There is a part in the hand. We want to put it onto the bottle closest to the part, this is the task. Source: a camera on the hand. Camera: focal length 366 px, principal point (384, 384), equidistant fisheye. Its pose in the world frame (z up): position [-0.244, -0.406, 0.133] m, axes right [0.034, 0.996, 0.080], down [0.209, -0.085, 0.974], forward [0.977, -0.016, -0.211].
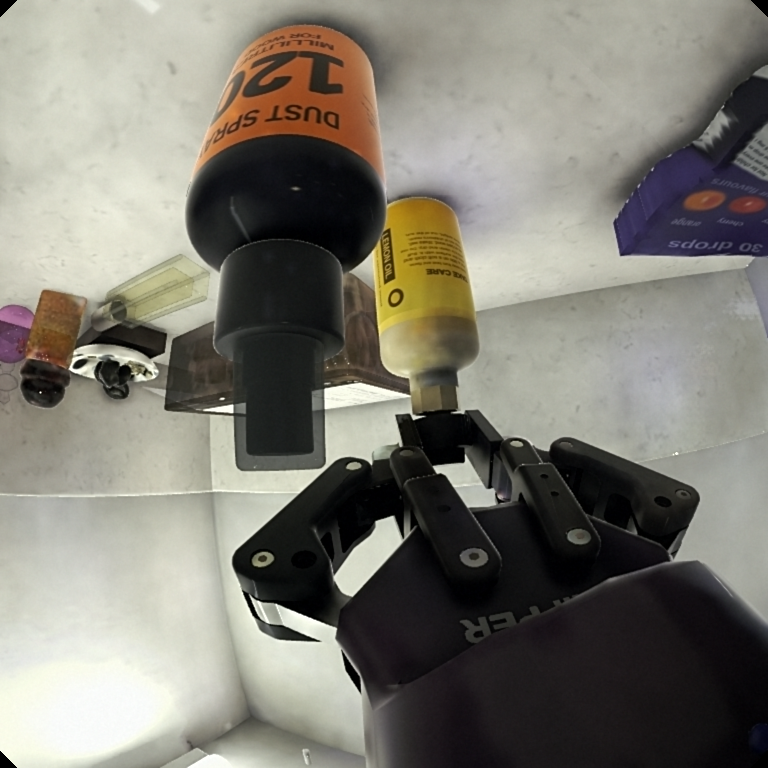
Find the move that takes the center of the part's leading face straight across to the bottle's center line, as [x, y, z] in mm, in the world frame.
[-0.4, -0.7, 0.0]
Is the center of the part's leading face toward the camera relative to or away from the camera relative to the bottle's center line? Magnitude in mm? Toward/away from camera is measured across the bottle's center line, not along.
Can't tell exactly from this view: probably between 5.0 mm toward and 11.0 mm away. I'd look again from closer, or from another side.
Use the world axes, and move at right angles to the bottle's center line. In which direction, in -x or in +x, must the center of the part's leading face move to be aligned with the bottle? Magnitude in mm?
Unclear from this view: somewhere between 3.0 mm -x and 9.0 mm +x. I'd look again from closer, or from another side.
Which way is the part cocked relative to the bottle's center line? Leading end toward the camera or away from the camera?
away
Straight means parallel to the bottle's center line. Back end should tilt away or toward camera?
away
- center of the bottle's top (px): (437, 412)
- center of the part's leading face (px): (439, 420)
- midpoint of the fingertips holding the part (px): (435, 430)
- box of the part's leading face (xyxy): [408, 412, 469, 426]
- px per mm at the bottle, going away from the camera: 0.3
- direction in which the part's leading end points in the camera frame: [-0.08, -0.95, 0.29]
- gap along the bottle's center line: 3.3 mm
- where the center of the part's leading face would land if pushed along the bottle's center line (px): (438, 412)
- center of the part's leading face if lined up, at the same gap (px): (437, 420)
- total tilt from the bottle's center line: 5 degrees
